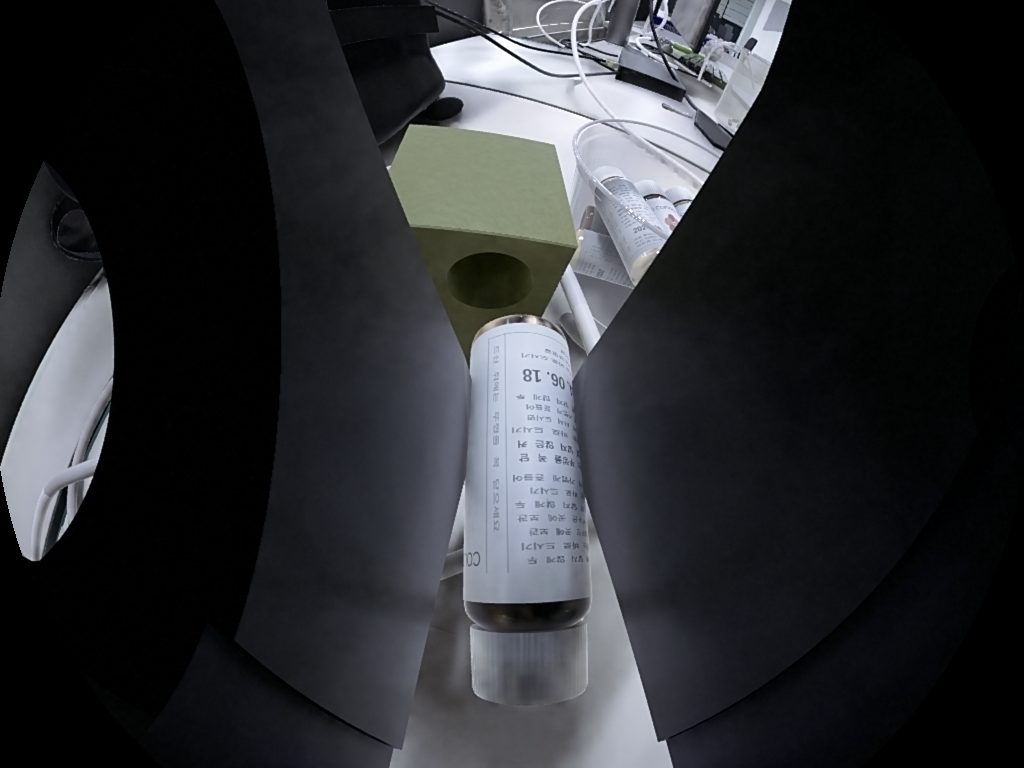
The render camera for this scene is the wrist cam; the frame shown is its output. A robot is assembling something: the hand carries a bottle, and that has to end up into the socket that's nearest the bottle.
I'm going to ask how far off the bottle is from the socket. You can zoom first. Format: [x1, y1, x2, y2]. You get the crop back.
[180, 60, 810, 690]
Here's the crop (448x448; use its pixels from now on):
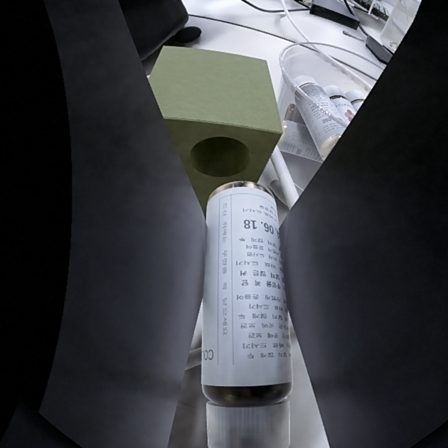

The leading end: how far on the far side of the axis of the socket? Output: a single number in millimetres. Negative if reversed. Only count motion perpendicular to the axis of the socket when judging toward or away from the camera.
-0.1

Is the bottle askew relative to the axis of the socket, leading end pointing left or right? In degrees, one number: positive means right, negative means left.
0

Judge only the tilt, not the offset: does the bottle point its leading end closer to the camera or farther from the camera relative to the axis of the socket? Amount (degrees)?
7° farther

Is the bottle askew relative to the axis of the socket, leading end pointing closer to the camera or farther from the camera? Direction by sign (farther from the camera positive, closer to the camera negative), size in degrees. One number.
+7

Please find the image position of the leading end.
(241, 201)

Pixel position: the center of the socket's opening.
(220, 158)

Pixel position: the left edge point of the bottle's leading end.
(208, 201)

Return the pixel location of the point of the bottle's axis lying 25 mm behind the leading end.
(243, 266)

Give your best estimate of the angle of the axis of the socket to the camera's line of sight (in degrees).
49

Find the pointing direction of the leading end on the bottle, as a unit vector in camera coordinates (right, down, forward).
[-0.02, -0.85, 0.52]

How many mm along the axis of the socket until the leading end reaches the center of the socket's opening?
19.9 mm

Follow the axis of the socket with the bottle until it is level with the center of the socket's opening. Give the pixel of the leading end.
(239, 158)

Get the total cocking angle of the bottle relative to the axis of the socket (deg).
7
